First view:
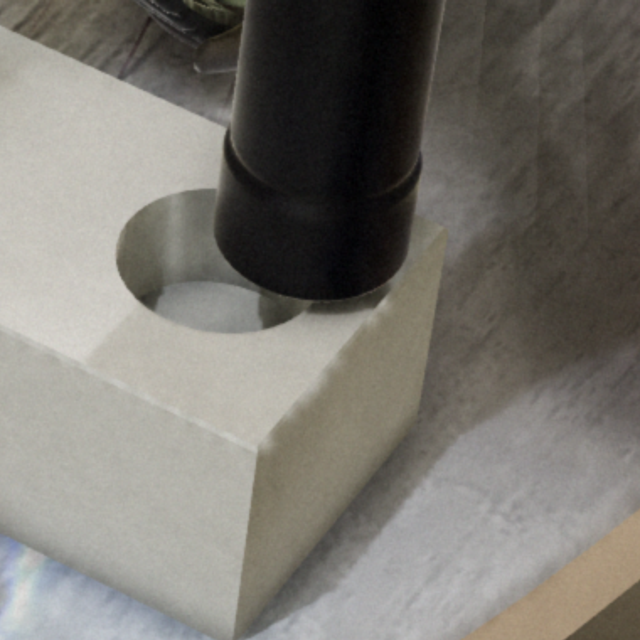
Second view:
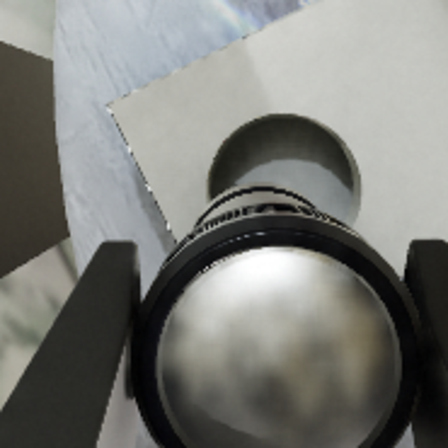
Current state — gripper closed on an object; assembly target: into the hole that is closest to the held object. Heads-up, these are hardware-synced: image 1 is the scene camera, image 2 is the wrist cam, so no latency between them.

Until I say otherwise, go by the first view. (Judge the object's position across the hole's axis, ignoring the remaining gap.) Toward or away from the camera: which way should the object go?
Toward the camera

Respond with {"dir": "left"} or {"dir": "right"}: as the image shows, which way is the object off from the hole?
{"dir": "right"}

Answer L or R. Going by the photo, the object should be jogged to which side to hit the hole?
L

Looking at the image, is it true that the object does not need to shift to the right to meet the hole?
Yes
